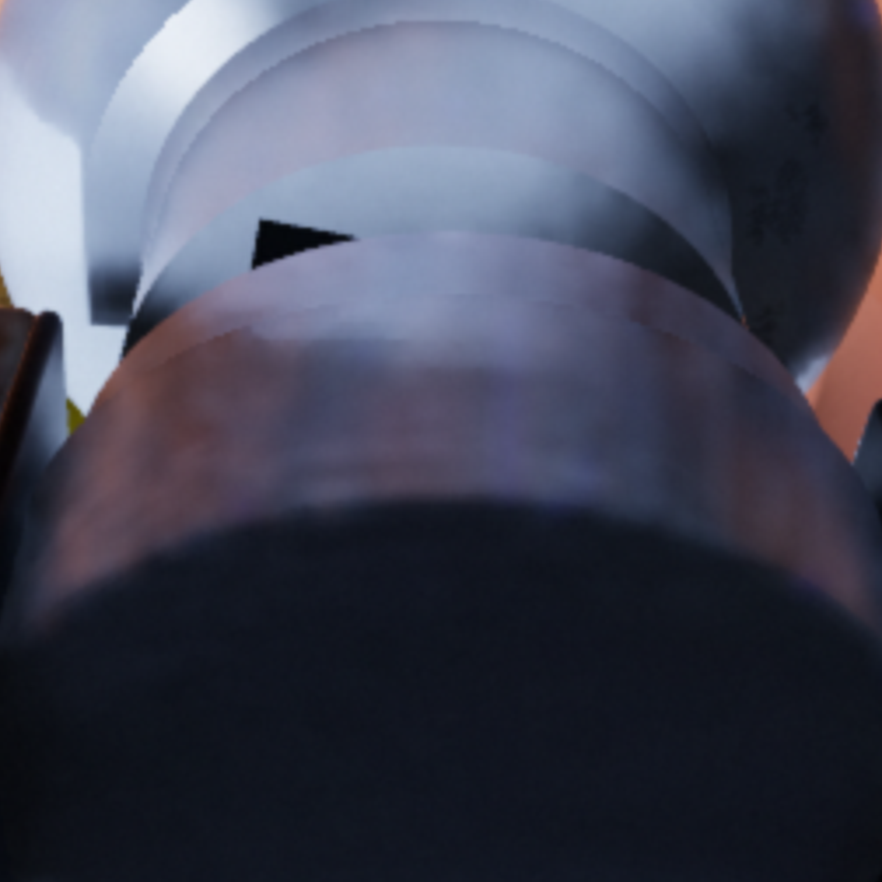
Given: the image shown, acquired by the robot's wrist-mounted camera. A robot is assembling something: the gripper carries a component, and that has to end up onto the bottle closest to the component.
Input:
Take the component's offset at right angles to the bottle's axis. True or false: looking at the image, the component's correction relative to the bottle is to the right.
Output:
False

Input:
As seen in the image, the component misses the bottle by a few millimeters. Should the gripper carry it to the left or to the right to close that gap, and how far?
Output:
To the left, 0.6 mm

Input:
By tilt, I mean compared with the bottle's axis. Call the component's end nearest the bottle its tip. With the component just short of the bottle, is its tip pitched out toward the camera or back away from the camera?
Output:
Out toward the camera

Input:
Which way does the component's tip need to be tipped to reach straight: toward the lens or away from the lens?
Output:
Away from the lens, by 7°.

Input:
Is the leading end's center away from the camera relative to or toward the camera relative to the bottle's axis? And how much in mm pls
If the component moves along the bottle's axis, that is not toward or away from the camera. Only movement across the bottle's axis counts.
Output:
2.2 mm away

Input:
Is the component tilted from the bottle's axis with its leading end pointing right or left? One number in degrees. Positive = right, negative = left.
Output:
1
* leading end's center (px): (447, 542)
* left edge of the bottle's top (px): (113, 442)
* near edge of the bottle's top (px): (432, 142)
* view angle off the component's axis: 47°
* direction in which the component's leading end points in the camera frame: [0.04, -0.71, 0.70]
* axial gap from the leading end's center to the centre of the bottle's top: 5.3 mm
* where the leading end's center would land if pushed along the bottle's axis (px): (446, 475)
